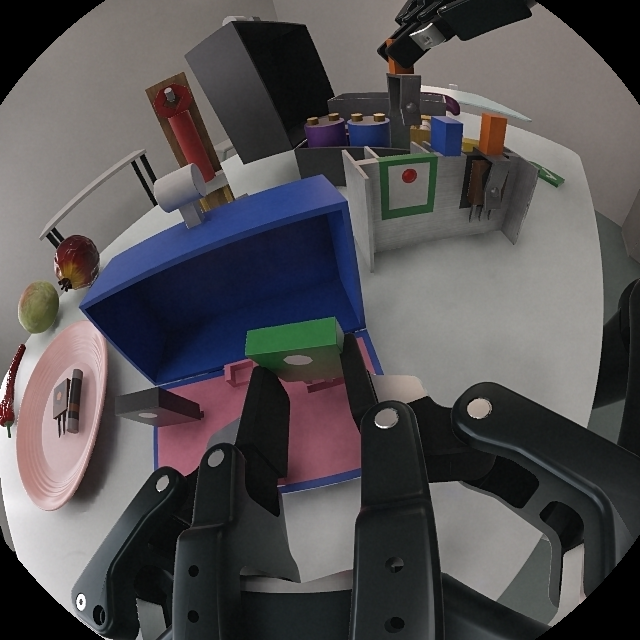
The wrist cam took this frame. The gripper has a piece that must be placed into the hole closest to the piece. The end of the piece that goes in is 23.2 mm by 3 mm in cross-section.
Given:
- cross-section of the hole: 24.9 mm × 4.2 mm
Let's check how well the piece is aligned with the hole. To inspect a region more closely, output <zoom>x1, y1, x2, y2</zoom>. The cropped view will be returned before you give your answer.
<zoom>250, 290, 390, 430</zoom>
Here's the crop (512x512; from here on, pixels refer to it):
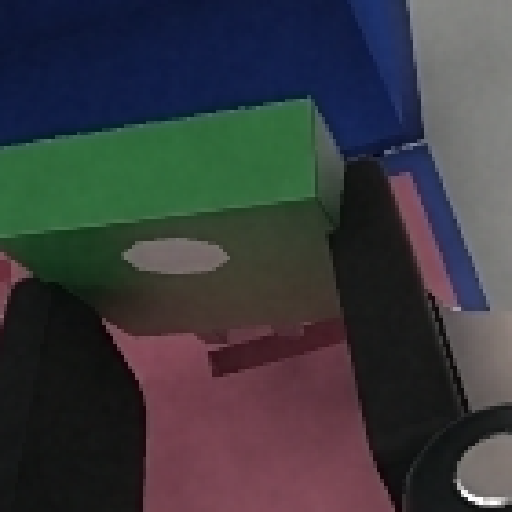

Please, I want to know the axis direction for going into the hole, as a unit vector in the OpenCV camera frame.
[0.17, 0.56, 0.81]

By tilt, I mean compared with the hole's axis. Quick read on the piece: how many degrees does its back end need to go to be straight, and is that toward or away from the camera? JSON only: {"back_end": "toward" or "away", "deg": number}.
{"back_end": "away", "deg": 4}

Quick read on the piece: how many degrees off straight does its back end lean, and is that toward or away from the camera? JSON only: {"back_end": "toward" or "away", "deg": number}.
{"back_end": "toward", "deg": 4}

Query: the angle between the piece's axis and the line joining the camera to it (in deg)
20°

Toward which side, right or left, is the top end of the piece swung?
left

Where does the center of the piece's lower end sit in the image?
(298, 333)

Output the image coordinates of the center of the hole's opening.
(298, 340)

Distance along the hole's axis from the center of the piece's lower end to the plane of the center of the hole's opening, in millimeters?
2.8 mm

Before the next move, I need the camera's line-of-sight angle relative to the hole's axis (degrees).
22°

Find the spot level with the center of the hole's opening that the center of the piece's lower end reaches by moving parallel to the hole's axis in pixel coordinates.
(300, 340)

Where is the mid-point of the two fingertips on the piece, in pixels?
(221, 286)

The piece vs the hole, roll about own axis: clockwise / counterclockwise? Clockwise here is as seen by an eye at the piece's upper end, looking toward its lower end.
Clockwise

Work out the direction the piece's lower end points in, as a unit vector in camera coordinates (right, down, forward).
[0.28, 0.45, 0.85]

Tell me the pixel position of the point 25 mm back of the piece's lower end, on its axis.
(241, 276)

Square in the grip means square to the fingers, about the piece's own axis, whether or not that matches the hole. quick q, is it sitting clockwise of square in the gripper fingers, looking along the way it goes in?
yes

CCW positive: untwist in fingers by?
+13°
